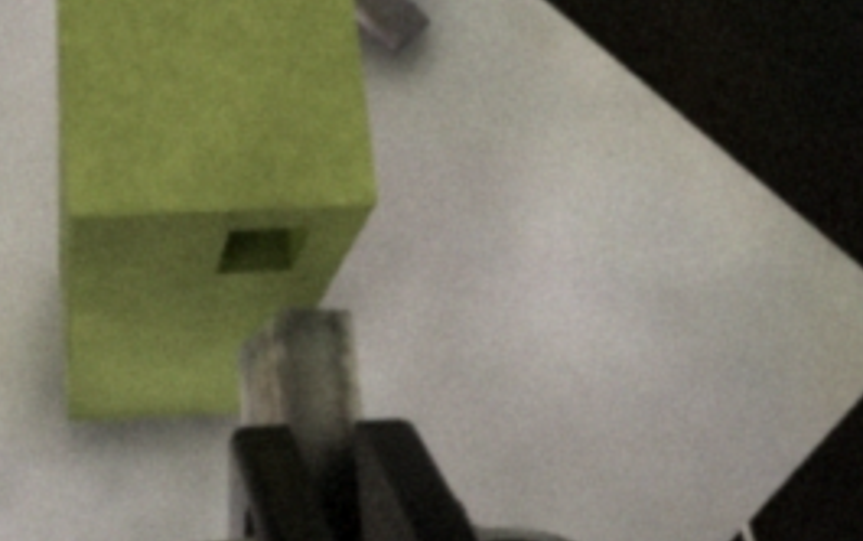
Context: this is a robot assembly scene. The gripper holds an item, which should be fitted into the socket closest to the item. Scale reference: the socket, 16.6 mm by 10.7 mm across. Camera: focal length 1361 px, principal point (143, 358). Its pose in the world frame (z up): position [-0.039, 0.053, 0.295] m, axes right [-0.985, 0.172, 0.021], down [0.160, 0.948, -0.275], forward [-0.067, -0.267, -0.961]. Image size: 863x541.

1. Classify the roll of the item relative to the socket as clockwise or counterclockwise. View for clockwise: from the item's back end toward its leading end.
Clockwise
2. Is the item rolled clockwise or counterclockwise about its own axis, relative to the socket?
Clockwise
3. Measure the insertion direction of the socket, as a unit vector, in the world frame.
[-0.11, -0.99, 0.00]
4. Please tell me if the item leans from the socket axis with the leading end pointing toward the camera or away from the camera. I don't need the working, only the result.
Away
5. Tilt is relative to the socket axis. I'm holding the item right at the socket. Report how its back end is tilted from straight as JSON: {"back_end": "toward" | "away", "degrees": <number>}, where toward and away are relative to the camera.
{"back_end": "toward", "degrees": 5}
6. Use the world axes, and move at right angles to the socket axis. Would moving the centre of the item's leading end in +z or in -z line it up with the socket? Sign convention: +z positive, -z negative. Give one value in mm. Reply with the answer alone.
2.7
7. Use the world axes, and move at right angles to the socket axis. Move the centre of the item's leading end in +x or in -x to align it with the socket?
+x
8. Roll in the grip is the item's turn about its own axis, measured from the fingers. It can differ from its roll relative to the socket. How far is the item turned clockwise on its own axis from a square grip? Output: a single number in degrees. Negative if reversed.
17
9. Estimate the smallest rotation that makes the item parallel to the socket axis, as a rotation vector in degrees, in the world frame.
[-5, 1, 1]
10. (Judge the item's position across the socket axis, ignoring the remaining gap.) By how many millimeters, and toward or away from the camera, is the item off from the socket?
3.2 mm away from the camera.
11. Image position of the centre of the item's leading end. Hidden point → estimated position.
(292, 327)
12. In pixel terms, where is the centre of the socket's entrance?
(261, 251)
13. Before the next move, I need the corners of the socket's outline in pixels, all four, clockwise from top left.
(229, 230), (312, 227), (291, 270), (215, 274)
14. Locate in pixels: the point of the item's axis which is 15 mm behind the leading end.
(302, 434)
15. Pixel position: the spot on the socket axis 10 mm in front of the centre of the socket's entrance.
(268, 322)
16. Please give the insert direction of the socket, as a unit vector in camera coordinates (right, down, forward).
[-0.07, -0.96, 0.27]
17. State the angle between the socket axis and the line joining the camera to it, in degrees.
70°
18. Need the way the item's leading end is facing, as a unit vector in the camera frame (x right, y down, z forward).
[-0.05, -0.93, 0.35]
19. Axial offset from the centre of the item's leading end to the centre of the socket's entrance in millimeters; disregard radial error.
10.0 mm
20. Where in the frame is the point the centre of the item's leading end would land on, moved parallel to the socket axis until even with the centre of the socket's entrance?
(285, 257)
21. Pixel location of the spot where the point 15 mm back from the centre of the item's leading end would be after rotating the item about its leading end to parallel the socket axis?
(303, 437)
